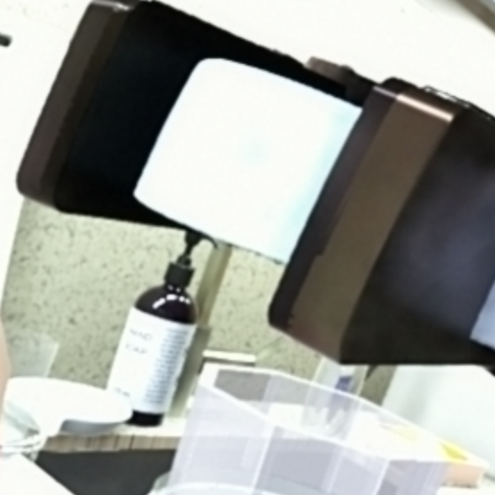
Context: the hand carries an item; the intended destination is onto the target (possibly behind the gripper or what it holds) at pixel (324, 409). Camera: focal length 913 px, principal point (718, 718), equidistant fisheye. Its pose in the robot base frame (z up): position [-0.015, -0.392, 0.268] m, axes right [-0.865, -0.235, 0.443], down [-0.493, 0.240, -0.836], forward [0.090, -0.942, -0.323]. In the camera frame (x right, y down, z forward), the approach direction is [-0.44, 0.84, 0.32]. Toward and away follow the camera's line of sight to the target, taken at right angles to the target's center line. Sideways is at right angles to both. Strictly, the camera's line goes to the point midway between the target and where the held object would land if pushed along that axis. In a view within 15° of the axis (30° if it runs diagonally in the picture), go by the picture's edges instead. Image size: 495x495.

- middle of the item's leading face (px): (281, 247)
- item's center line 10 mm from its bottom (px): (326, 156)
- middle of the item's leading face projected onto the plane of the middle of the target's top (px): (236, 366)

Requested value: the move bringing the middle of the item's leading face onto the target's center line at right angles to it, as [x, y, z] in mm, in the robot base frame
[-12.3, -0.8, 0.0]

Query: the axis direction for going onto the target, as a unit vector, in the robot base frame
[0.00, 0.00, -1.00]

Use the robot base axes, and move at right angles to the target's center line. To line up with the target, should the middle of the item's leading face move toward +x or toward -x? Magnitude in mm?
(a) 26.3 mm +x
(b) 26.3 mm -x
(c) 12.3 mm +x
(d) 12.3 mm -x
d

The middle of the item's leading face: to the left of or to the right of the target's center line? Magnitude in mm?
9.9 mm left

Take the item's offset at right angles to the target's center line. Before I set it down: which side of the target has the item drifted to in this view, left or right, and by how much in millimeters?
Left, 9.9 millimeters

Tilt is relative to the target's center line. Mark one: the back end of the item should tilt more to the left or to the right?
left

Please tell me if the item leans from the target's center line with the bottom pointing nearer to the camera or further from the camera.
further

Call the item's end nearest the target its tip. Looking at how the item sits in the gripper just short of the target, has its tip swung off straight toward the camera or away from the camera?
Its tip has swung 1.8° away from the camera.

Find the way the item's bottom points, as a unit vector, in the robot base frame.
[0.05, 0.01, -1.00]

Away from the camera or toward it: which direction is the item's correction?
Toward the camera.

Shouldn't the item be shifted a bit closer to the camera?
Yes
